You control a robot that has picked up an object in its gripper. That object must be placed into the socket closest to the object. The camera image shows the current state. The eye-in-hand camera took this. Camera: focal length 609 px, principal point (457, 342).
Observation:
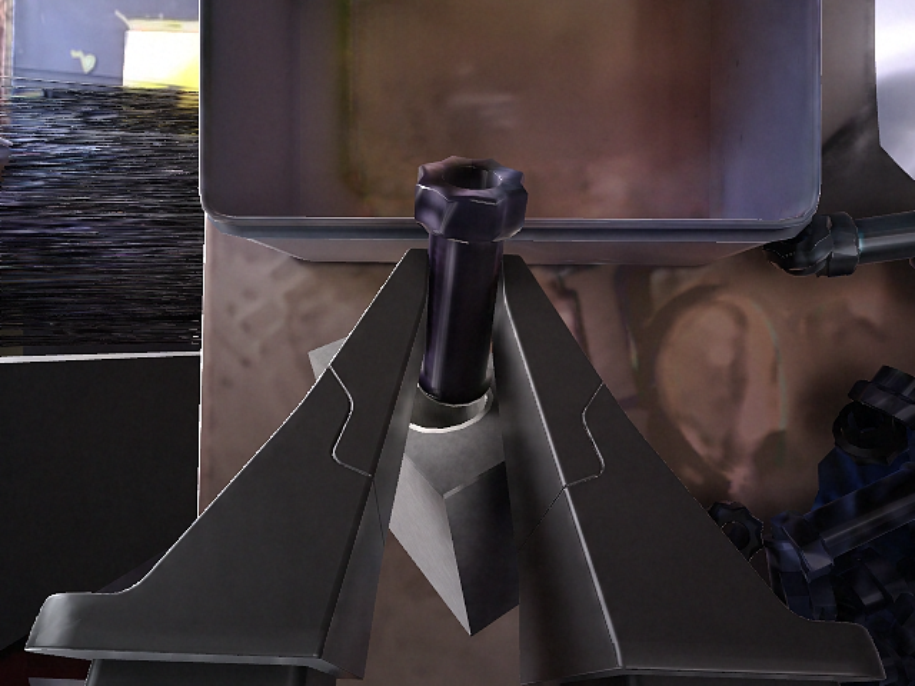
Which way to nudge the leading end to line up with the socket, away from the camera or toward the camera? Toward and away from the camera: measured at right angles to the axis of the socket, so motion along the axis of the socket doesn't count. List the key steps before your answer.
Leading end at (453, 381), socket at (444, 401)
Gap along the axis ≈ 2.9 mm
Pushed straight in, it lands at (455, 392)
Its miss has a component of 6.7 px away from the camera
Scale that way ≈ 2.66 px/mm
Offset = 6.7 / 2.66 = 2.5 mm
Answer: Toward

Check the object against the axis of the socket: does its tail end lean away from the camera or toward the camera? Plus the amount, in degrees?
Toward, 10°
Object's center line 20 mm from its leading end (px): (460, 304)
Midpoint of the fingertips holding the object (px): (470, 261)
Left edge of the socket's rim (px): (401, 409)
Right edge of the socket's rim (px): (486, 394)
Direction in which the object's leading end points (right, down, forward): [-0.07, 0.79, 0.62]
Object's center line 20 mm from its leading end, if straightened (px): (440, 298)
